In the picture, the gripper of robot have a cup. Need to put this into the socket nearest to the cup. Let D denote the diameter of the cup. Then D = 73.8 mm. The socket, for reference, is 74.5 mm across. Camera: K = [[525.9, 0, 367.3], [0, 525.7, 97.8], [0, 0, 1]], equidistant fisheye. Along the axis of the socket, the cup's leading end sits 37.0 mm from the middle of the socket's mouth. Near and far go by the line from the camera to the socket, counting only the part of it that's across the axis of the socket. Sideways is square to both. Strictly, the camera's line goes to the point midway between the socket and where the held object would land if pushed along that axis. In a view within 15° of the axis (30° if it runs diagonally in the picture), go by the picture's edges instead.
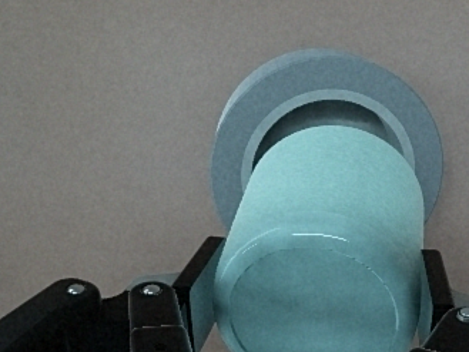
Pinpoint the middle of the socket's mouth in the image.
(330, 176)
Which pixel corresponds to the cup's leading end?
(333, 212)
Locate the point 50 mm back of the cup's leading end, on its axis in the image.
(322, 270)
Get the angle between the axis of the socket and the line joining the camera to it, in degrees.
20°
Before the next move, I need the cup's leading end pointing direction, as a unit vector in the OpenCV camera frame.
[0.01, -0.17, 0.99]
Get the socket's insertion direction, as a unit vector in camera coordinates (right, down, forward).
[-0.21, -0.18, 0.96]
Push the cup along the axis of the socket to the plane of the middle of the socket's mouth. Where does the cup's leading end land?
(322, 183)
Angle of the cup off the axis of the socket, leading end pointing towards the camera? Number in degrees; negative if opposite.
-5
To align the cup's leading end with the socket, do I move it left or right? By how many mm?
Right, 4.7 mm
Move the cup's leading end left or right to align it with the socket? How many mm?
Right, 4.7 mm
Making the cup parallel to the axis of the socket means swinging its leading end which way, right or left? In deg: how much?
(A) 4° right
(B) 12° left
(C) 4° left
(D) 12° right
B
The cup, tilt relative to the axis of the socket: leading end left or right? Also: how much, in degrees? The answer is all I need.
Right, 12°
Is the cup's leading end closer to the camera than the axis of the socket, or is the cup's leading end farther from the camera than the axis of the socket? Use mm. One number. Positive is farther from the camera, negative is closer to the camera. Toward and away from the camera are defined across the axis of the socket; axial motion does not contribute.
1.6
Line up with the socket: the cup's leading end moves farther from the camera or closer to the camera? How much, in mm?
Closer, 1.6 mm
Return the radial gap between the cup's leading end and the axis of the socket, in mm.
5.0 mm
